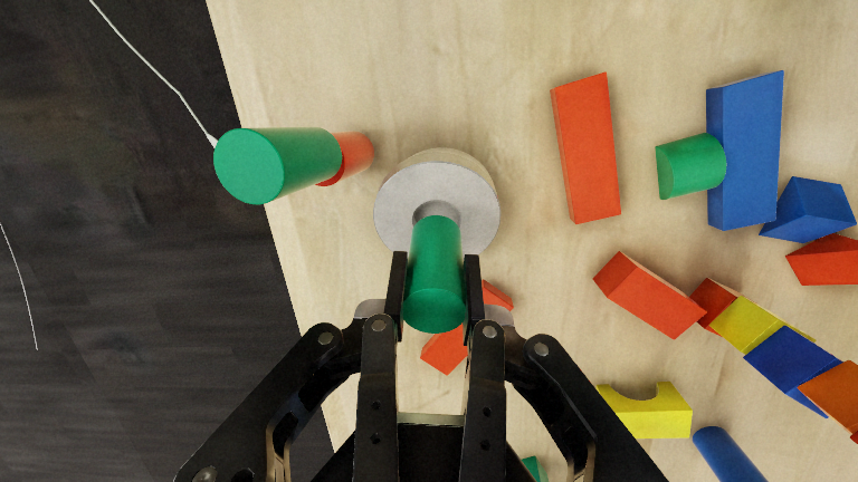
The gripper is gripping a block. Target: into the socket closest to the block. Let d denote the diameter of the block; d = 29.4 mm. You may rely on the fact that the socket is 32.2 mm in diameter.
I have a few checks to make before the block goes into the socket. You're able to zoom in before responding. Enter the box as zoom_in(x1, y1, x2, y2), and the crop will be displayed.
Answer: zoom_in(350, 140, 560, 350)
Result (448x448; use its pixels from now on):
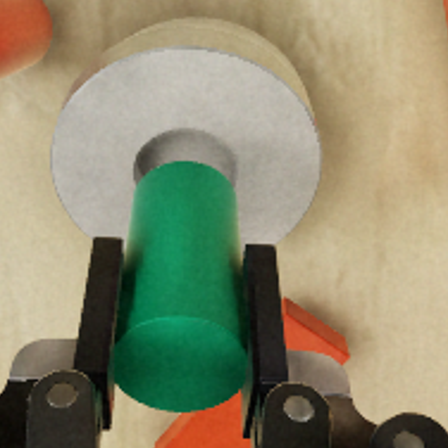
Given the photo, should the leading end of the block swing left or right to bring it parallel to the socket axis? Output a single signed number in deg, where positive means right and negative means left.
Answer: 0
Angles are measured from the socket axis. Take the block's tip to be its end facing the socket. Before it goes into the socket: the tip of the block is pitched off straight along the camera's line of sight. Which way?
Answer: Away from the lens
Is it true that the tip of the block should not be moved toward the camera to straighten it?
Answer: No
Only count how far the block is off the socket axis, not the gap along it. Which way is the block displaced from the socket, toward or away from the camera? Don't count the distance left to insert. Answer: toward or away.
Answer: toward
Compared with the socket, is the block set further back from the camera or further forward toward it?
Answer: Further forward
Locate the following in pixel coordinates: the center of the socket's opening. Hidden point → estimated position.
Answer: (185, 173)
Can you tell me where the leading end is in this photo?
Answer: (184, 204)
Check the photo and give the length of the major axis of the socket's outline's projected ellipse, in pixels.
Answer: 105
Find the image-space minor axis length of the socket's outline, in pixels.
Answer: 86
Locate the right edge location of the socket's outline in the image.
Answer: (238, 174)
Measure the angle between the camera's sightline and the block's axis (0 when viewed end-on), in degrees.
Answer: 35
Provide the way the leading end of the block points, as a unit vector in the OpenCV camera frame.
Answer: [0.04, -0.58, 0.81]
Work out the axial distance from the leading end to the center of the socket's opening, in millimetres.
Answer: 21.2
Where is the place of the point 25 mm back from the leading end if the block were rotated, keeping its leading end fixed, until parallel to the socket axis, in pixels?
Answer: (183, 264)
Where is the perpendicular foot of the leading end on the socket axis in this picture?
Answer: (184, 216)
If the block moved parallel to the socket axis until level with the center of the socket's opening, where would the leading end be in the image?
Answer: (185, 162)
